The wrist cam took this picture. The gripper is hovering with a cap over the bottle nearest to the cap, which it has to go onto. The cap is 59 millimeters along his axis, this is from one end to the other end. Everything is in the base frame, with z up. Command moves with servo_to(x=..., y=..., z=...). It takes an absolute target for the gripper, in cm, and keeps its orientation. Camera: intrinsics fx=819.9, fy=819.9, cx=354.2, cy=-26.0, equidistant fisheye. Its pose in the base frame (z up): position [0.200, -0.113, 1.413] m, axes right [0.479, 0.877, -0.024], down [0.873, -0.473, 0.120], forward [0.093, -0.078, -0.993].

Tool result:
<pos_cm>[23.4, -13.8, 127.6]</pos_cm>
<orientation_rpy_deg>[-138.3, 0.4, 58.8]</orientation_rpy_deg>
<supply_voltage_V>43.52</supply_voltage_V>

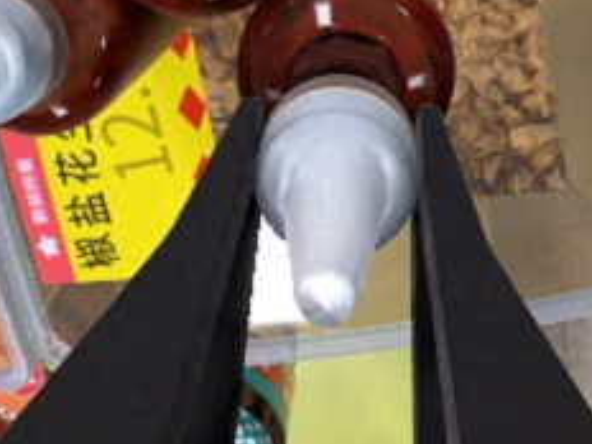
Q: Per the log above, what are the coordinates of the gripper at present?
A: [23.4, -13.8, 127.6]
